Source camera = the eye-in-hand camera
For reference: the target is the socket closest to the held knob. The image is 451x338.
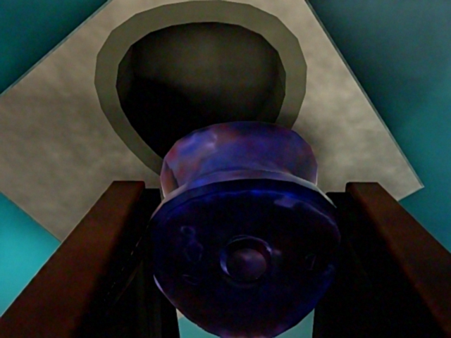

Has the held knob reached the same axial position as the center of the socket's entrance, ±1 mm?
No
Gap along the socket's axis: 6.1 mm
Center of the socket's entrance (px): [202, 101]
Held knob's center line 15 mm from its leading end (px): [243, 238]
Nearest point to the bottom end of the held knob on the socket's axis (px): [200, 117]
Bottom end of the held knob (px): [239, 186]
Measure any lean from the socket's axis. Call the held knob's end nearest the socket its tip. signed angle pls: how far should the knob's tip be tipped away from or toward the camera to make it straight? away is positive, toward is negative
-7°
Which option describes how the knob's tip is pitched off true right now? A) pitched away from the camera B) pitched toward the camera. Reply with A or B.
A
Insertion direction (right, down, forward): [0.00, -0.51, 0.86]
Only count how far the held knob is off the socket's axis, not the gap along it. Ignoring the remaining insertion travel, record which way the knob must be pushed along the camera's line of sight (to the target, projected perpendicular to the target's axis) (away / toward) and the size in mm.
Toward, 11.7 mm
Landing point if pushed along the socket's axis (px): [238, 166]
